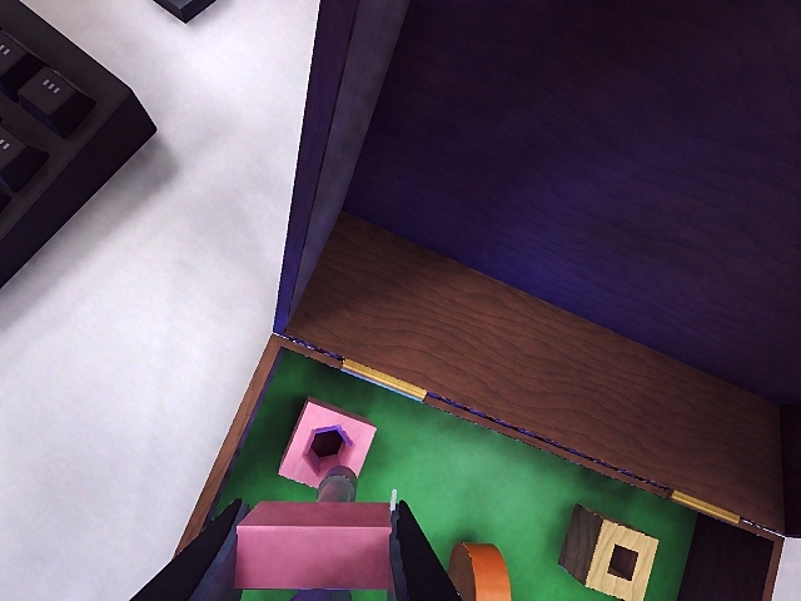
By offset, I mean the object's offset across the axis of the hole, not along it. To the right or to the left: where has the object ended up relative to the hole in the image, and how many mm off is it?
To the right, 3.2 mm
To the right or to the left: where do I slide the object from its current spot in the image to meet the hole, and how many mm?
To the left, 3.2 mm
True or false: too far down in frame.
True
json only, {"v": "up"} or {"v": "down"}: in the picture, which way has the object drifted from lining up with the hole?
{"v": "down"}
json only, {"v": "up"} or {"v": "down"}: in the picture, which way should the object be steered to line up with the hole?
{"v": "up"}
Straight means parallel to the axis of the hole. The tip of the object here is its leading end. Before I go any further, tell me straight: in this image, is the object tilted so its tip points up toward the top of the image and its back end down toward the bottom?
No
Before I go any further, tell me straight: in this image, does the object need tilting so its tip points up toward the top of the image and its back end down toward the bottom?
Yes
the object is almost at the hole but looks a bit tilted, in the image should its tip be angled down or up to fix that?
its tip should be angled up.
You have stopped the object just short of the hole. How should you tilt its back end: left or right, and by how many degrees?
Right, 9°
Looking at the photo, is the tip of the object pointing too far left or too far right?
It's pointing too far right.
